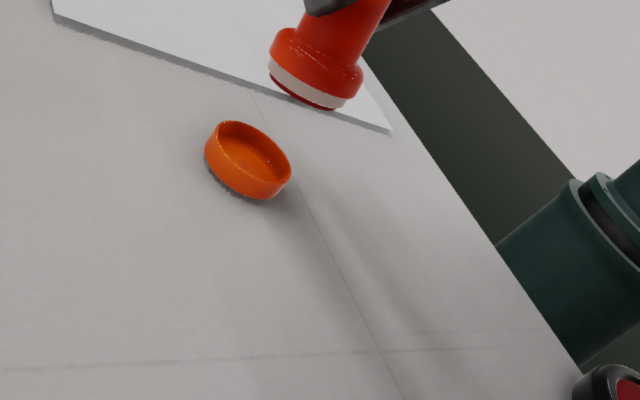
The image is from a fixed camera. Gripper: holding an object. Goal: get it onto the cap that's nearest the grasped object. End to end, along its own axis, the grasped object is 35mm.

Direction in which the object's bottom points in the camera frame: [-0.47, 0.78, 0.41]
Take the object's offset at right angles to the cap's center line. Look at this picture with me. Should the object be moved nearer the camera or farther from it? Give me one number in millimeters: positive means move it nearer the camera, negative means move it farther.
+2.0 mm
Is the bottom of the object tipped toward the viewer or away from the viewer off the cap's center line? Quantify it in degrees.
5° toward
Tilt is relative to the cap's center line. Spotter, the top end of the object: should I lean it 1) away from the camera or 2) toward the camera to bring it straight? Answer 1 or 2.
2
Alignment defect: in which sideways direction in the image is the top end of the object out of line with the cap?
Left
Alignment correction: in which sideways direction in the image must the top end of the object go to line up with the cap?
Right
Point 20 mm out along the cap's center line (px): [294, 98]
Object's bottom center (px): [303, 90]
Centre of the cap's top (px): [254, 151]
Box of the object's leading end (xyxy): [266, 68, 339, 112]
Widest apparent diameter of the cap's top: 90 px
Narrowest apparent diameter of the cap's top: 43 px
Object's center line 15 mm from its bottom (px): [329, 40]
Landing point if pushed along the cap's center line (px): [258, 149]
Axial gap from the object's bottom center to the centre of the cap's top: 22.6 mm
